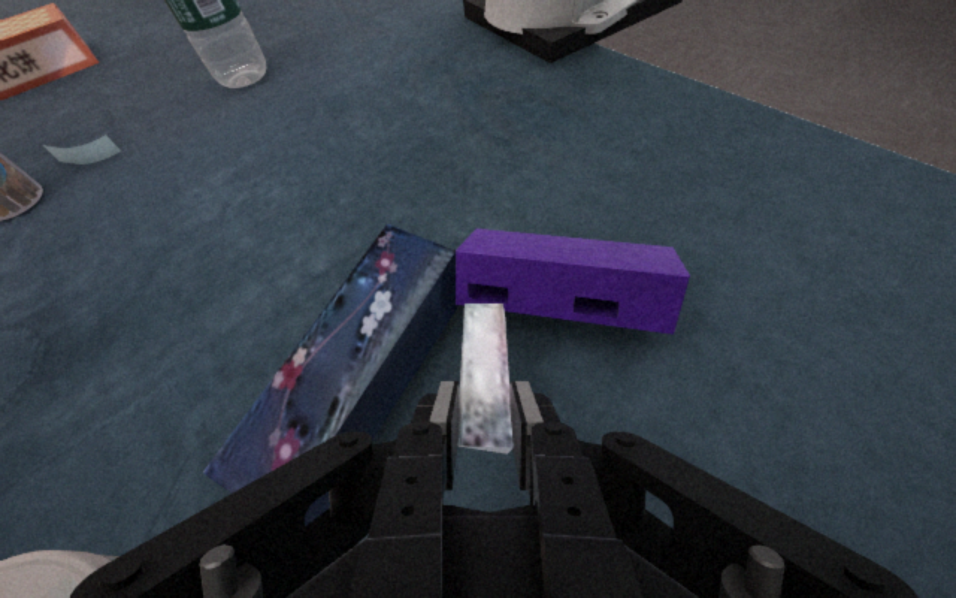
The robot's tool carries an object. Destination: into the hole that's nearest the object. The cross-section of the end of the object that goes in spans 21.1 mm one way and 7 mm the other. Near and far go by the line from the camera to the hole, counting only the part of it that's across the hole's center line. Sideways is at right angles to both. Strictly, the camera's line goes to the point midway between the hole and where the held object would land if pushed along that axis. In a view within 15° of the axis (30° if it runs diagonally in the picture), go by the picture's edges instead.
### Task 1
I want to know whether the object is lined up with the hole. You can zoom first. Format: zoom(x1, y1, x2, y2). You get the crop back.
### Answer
zoom(390, 270, 570, 450)
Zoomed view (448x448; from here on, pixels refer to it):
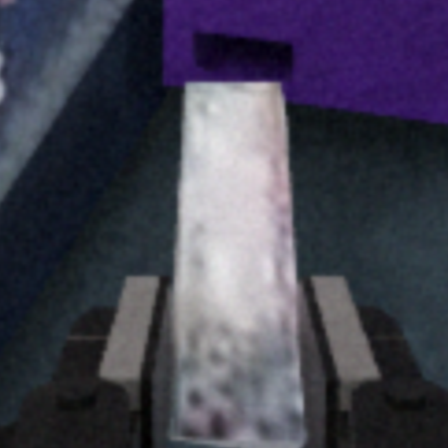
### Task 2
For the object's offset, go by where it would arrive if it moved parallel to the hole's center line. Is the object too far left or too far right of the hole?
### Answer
right
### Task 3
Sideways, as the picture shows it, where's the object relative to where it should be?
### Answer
Too far right
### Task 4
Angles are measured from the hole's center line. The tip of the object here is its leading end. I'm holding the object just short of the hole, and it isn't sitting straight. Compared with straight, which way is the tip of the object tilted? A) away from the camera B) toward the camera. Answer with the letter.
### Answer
B
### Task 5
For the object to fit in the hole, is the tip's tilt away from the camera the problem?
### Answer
No
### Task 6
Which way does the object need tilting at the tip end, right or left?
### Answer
Right
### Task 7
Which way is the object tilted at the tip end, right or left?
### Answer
Left
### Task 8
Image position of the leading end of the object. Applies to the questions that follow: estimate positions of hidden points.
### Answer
(234, 95)
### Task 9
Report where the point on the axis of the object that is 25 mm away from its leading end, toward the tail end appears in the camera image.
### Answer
(234, 181)
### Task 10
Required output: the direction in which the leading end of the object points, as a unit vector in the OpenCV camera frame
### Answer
[0.01, -0.63, 0.78]
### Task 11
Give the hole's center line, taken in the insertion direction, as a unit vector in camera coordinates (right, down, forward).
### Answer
[0.24, -0.42, 0.88]
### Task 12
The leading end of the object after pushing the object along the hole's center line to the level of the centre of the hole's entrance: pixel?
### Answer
(253, 58)
